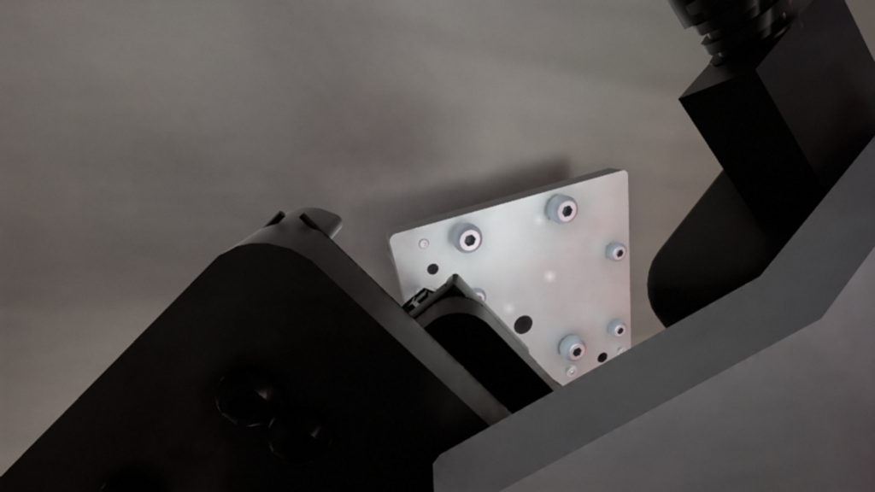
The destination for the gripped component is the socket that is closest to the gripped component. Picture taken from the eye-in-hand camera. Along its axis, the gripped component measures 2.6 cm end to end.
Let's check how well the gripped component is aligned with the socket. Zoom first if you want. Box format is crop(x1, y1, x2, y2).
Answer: crop(370, 240, 470, 340)
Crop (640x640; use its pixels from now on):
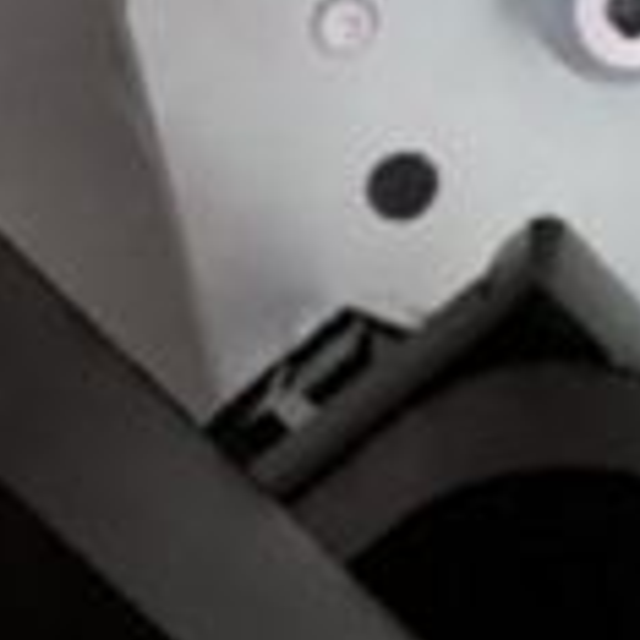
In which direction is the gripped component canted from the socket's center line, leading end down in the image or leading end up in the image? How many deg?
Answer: Hard to tell from this view: probably between 3° down and 54° down. A closer look or another angle would help.
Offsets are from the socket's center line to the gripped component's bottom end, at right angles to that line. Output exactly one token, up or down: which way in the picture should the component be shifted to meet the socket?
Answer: up
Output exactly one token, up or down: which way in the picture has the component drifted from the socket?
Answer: down
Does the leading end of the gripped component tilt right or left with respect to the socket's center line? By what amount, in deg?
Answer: Hard to tell from this view: somewhere between 5° left and 46° right. I'd look again from closer, or from another side.
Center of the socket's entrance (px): x=402, y=186
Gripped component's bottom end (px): x=323, y=323
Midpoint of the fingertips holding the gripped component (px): x=361, y=427
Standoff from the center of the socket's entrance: 1 mm
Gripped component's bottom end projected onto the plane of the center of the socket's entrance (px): x=319, y=316
